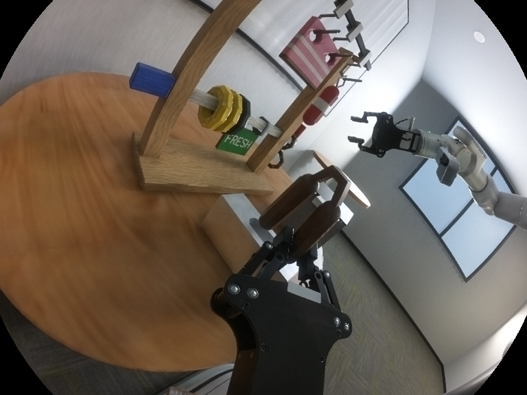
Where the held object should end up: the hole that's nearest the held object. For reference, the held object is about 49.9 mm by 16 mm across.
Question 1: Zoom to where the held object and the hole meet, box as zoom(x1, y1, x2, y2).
zoom(210, 130, 380, 300)
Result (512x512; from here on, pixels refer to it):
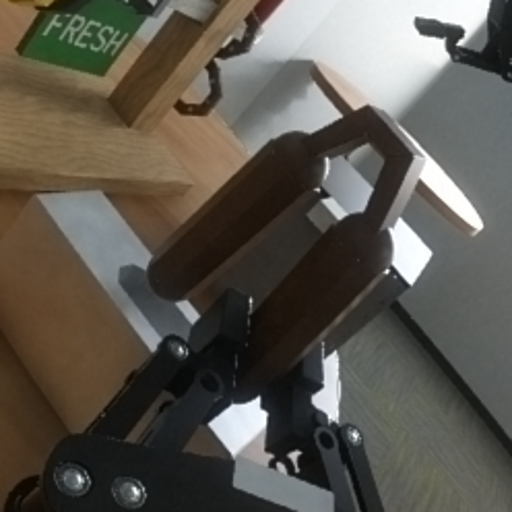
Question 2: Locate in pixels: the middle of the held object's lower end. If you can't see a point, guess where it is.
(188,339)
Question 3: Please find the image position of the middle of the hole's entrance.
(178,332)
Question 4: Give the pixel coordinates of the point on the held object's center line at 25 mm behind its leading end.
(244,286)
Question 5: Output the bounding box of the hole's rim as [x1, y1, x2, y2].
[118, 263, 237, 405]
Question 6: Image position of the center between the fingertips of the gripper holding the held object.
(256,335)
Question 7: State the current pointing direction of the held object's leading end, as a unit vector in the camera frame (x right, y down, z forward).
[-0.55, 0.67, 0.50]
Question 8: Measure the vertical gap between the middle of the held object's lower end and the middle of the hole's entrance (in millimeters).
3.7
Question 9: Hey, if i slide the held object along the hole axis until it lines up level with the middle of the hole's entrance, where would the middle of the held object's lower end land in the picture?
(180,347)
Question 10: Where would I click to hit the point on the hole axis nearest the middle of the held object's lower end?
(185,324)
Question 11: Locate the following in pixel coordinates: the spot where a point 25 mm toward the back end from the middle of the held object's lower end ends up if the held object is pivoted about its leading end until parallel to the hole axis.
(247,284)
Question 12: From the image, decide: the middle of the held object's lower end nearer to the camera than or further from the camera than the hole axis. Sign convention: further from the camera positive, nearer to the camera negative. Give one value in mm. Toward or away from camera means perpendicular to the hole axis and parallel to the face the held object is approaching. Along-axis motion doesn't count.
-4.4
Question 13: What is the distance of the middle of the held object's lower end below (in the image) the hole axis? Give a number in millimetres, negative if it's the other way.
3.6
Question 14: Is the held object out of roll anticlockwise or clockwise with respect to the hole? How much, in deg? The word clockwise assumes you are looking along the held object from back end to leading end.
9 degrees clockwise
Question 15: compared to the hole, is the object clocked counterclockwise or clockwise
clockwise
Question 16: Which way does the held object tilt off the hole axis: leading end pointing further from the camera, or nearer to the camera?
further
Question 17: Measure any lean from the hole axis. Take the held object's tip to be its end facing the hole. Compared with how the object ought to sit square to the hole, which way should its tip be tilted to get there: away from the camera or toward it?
Toward it
